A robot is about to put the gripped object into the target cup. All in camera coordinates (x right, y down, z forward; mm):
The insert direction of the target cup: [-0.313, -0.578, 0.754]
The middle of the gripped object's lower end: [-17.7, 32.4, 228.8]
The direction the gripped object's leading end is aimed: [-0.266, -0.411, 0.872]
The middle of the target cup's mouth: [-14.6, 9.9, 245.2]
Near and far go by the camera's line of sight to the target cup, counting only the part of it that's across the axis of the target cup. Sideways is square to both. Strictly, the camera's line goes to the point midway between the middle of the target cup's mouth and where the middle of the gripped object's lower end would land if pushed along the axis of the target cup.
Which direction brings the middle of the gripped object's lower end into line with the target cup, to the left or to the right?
right
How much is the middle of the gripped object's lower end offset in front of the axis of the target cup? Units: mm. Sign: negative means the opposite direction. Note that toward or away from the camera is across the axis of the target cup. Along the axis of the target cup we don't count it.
-5.0
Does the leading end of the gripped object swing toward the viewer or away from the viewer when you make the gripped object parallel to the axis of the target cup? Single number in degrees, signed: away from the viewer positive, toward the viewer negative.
-12
